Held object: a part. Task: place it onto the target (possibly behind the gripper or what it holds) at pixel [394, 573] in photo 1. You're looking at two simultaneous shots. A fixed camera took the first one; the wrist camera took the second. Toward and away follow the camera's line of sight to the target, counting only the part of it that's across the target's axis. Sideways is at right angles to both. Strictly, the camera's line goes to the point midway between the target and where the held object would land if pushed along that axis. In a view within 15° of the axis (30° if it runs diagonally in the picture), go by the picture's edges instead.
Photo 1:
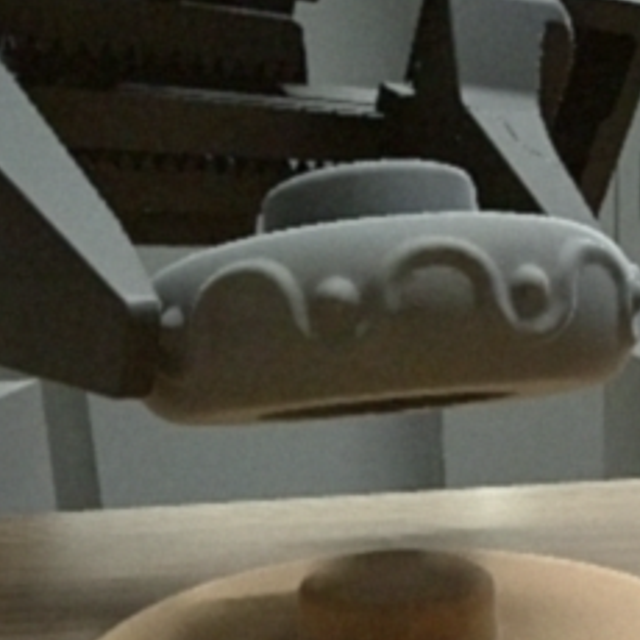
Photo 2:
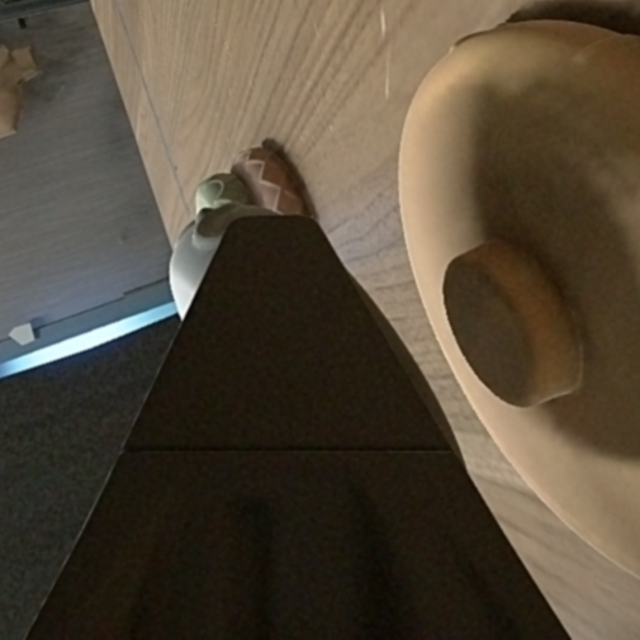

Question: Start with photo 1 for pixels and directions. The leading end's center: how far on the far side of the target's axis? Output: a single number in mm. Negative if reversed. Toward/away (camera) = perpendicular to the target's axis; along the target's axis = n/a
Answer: -4.1
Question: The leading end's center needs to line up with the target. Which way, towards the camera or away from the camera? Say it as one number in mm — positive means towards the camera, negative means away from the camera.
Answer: -4.1
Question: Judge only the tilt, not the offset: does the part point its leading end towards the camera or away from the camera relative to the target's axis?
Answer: Towards
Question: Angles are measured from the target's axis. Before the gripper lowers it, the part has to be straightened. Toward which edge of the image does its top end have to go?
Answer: Right
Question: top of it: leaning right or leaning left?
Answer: left
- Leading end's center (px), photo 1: [385, 406]
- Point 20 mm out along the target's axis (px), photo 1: [386, 423]
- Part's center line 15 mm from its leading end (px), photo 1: [374, 283]
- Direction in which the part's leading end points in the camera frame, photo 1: [0.09, 1.00, 0.04]
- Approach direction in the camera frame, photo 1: [0.06, 0.97, 0.24]
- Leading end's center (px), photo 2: [349, 360]
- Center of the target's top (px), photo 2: [482, 333]
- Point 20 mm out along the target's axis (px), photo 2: [374, 379]
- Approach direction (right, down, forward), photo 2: [0.92, -0.28, 0.28]
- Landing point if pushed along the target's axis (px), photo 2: [473, 309]
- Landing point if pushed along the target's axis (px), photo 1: [395, 583]
